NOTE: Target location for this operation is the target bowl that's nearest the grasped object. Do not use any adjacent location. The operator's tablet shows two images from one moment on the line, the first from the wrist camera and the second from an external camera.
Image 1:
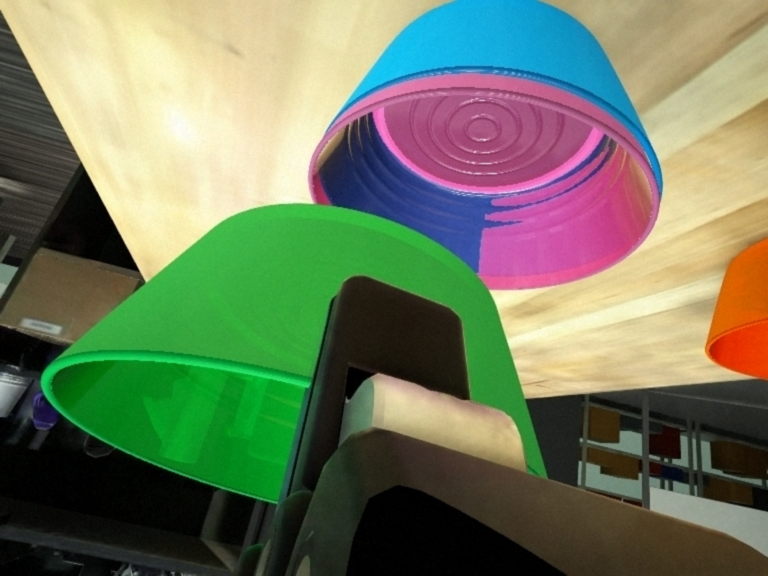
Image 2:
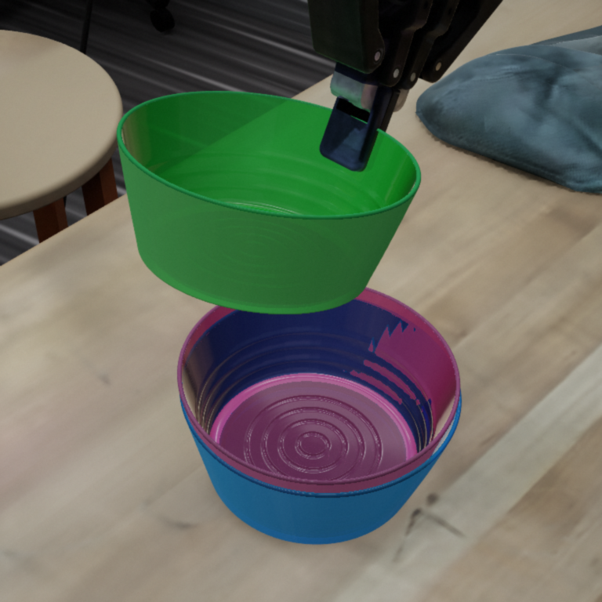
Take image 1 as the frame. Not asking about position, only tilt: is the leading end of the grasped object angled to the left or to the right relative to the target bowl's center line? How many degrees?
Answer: 1° left
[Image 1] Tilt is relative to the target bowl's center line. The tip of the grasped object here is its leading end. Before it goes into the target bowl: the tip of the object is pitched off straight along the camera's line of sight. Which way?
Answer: Away from the lens
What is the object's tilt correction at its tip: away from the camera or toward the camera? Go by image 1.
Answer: The tip needs 15° toward the camera.
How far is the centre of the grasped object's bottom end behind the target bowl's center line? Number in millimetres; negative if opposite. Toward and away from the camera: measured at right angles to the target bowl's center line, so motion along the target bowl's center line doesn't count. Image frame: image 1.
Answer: -5.7
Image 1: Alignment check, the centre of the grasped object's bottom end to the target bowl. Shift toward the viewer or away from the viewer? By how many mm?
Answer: 5.7 mm away
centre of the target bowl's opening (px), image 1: [466, 223]
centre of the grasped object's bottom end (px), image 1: [346, 312]
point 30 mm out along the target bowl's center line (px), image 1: [454, 297]
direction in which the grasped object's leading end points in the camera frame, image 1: [0.17, -0.79, 0.59]
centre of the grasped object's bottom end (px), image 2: [253, 260]
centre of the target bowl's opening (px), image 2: [318, 372]
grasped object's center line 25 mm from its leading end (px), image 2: [262, 204]
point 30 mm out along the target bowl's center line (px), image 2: [323, 320]
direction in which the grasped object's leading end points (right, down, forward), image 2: [-0.17, 0.86, 0.48]
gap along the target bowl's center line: 44.8 mm
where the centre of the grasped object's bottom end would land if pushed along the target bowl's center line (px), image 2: [250, 339]
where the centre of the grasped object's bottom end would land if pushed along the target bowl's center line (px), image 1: [376, 196]
